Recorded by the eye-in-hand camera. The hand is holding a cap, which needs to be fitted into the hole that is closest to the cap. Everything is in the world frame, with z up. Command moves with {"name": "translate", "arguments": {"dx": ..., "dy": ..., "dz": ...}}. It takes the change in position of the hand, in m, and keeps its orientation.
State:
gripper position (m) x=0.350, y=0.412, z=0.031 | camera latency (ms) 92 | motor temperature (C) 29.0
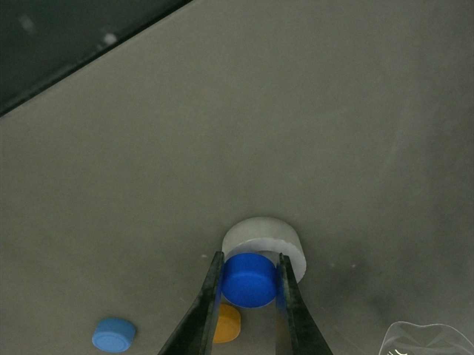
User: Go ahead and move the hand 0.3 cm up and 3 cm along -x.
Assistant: {"name": "translate", "arguments": {"dx": -0.030, "dy": 0.000, "dz": 0.003}}
